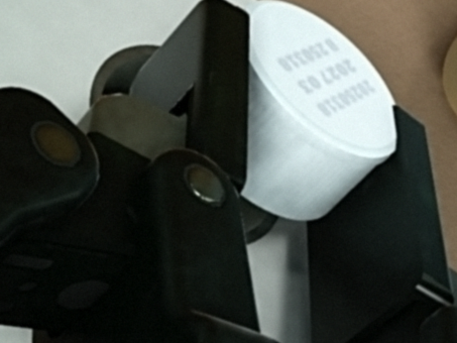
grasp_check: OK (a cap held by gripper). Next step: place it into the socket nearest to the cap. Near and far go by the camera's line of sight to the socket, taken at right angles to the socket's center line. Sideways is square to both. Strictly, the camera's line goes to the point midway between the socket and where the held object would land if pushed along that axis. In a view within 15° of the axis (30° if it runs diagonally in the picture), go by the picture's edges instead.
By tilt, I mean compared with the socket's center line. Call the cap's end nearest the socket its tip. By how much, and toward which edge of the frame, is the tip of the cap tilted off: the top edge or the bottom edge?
5° toward the bottom edge
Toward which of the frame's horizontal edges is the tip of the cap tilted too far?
Toward the bottom edge
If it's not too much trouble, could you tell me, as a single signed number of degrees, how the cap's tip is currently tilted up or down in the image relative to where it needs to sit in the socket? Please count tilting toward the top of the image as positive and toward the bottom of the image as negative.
-5°
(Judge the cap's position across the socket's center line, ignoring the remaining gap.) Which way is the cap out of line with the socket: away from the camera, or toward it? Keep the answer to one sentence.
It is out of line away from the camera.
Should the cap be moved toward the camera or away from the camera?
toward the camera
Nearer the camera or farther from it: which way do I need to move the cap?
Nearer the camera.
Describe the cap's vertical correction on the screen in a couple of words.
Move it up
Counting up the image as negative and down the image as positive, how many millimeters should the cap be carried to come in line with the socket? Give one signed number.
-6.7 mm
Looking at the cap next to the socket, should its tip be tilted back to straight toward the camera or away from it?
Its tip should be tilted back away from the camera.
